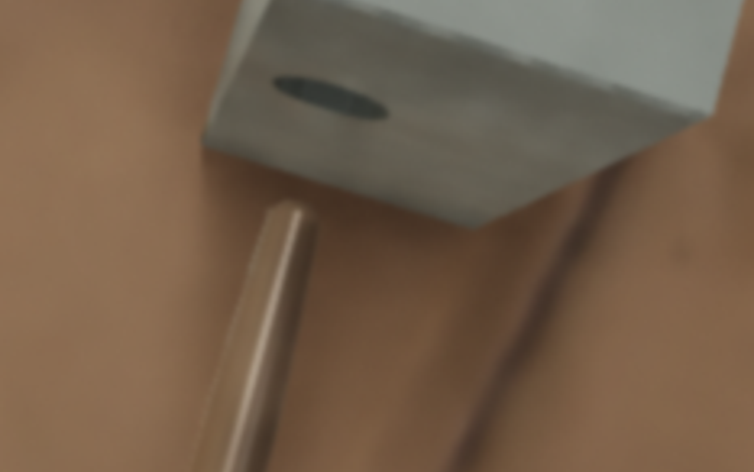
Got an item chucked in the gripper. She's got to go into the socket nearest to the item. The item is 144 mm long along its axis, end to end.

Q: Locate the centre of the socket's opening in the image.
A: (332, 98)
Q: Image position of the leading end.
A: (298, 203)
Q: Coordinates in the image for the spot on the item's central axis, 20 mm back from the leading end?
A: (248, 393)
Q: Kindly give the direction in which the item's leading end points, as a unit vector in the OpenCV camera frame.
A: [0.25, -0.96, 0.09]
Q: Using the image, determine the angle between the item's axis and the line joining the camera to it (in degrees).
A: 81°
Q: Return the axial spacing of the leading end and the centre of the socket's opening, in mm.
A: 12.4 mm
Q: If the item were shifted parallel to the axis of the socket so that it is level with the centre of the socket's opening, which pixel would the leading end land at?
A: (332, 89)
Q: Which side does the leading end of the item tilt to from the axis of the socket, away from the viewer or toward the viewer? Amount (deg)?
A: 0°
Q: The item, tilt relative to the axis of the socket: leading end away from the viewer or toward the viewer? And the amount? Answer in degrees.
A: 0°
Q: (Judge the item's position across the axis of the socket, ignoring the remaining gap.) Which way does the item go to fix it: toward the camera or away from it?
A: Away from the camera, 4.4 mm.
